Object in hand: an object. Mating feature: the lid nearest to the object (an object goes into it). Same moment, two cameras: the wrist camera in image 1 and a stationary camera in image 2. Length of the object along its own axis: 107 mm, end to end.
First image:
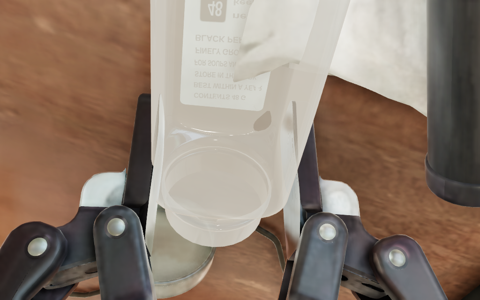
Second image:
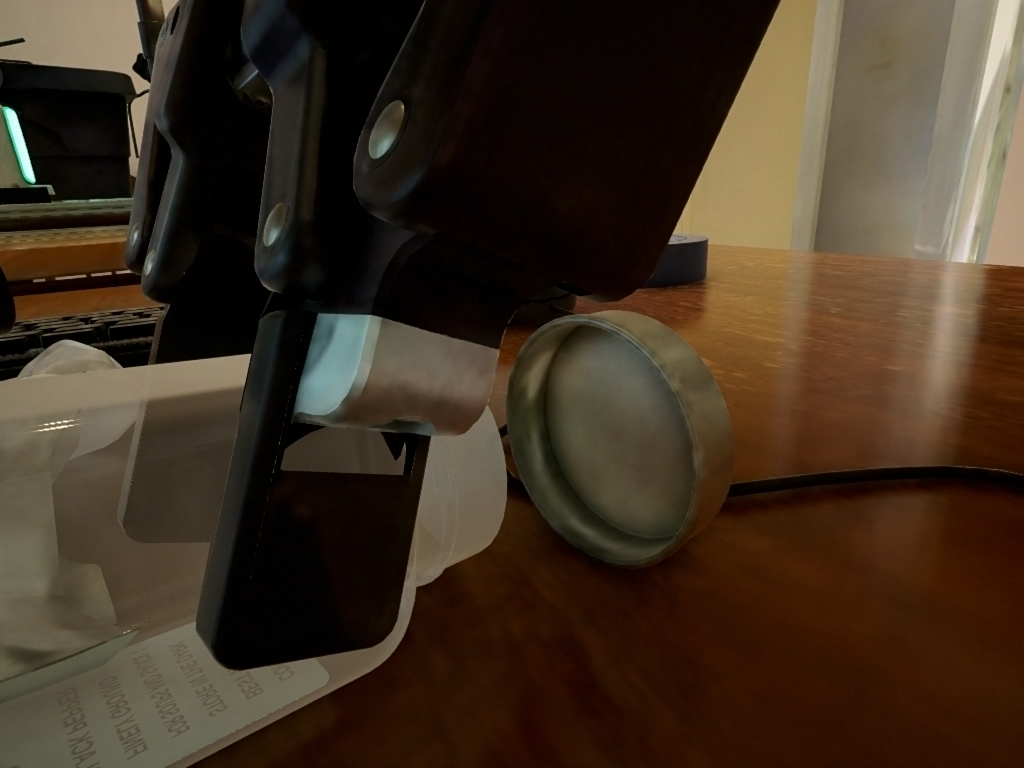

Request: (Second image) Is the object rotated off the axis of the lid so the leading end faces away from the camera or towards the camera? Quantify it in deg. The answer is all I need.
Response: 2° away
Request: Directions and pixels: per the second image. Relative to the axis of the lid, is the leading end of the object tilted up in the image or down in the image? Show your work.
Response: Leading end at (444, 455)
50 mm back along its center line: (118, 547)
If it were straight, that would be at (123, 570)
The difference has a component of 22.7 px up in the image
At about 7.76 px/mm, that's 22.7 / 7.76 = 2.9 mm
Its rear end leans asin(2.9 / 50) = 3° that way, so its leading end points down in the image
Answer: Down
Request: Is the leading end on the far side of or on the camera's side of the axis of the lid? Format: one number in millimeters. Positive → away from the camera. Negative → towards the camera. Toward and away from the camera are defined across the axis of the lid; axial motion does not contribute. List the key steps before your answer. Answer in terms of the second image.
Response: The second image: leading end at (444, 455), lid at (587, 444)
The first image: leading end at (214, 206), lid at (160, 234)
Let g be the gap along the axis, d the offset away from the second image's camera, and s the offset downward in the second image
s ≈ -7.1 mm
In the second image it looks 24.6 mm out along the axis: 0.74 g + 0.67 d + 0.03 s = 24.6
In the first image it looks 19.2 mm across the axis (right is positive): 0.94 d - 0.35 s = 19.2
Solving: g = 17.4 mm, d = 17.8 mm
Answer: 17.8
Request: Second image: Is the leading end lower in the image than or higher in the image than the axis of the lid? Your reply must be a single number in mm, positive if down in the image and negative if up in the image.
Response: -7.1
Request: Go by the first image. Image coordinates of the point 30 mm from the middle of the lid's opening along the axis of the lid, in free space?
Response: (163, 178)
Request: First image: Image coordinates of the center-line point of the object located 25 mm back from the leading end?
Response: (220, 158)
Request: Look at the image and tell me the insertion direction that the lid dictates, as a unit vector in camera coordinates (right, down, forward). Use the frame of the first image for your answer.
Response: [-0.14, 0.77, 0.62]
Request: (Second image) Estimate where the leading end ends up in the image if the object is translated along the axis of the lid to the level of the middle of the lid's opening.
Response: (517, 429)
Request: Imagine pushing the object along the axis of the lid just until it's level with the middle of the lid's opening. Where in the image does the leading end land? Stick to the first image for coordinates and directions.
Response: (209, 236)
